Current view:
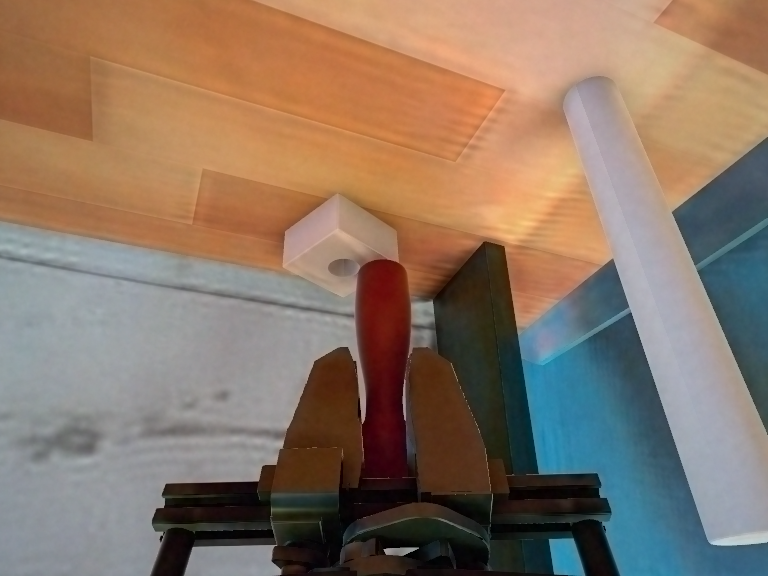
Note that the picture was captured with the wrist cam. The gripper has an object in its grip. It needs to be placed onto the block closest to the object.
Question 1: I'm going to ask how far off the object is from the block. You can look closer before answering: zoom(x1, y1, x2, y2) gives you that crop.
zoom(230, 150, 560, 480)
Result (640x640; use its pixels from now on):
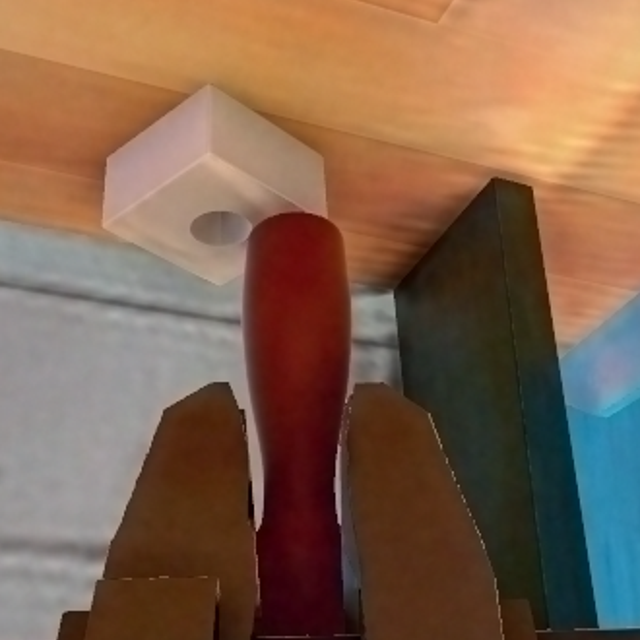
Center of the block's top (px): (215, 227)
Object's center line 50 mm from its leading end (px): (299, 504)
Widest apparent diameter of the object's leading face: 98 px
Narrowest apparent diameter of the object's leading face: 62 px
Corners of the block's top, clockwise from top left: (99, 228), (209, 154), (330, 226), (220, 288)
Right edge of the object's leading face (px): (344, 242)
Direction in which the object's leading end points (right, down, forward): [-0.01, -0.79, 0.62]
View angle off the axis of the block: 55°
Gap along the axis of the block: 7 mm
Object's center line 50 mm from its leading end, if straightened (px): (309, 516)
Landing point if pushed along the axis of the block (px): (294, 211)
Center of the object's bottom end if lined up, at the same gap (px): (215, 257)

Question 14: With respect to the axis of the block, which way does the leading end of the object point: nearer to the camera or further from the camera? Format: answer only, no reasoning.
Further

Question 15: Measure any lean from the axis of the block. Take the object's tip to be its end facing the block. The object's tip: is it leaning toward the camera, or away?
away

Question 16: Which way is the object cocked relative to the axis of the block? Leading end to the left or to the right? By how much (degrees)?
Right, 2°

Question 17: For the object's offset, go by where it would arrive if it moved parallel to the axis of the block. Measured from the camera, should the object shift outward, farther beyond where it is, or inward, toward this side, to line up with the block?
Outward
